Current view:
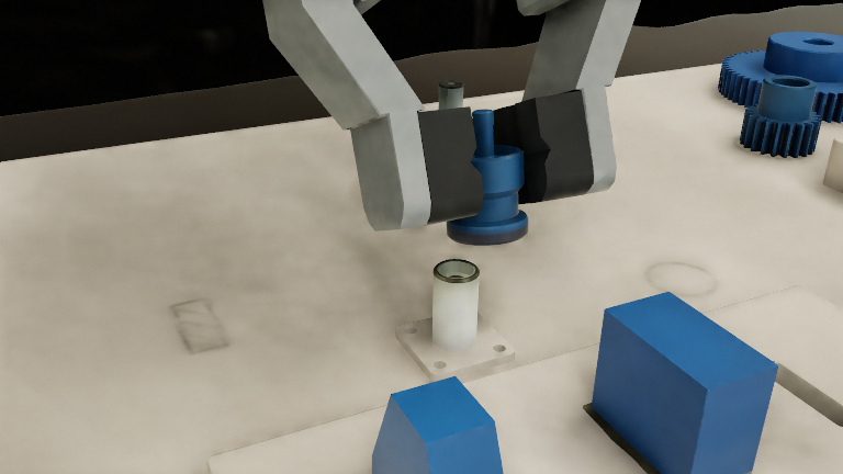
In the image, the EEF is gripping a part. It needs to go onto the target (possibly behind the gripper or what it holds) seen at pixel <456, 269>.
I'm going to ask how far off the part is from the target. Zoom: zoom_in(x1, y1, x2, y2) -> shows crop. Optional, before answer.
zoom_in(340, 80, 610, 350)
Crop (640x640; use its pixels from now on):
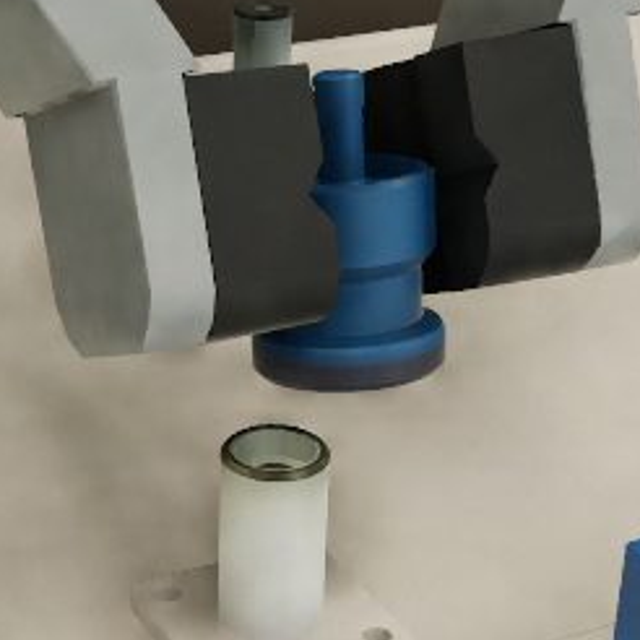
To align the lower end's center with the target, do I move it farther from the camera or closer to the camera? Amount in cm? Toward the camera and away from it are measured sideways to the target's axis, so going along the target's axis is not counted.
0.15 cm closer
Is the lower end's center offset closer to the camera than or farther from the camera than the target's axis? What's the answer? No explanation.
Farther
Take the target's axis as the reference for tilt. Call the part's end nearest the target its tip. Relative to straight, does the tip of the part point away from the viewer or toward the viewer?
toward
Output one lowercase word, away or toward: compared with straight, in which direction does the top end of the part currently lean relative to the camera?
away
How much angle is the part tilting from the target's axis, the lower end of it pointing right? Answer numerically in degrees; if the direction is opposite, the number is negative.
5
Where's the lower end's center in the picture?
(349, 365)
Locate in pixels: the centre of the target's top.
(275, 448)
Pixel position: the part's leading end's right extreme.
(446, 361)
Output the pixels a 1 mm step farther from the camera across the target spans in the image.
6.3
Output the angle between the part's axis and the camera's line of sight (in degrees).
74
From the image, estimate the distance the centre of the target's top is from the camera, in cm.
14.7 cm
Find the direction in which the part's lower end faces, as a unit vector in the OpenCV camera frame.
[0.06, 0.96, 0.28]
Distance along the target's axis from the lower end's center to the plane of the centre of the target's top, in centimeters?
0.65 cm
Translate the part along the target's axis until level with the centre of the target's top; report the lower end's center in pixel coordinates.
(345, 441)
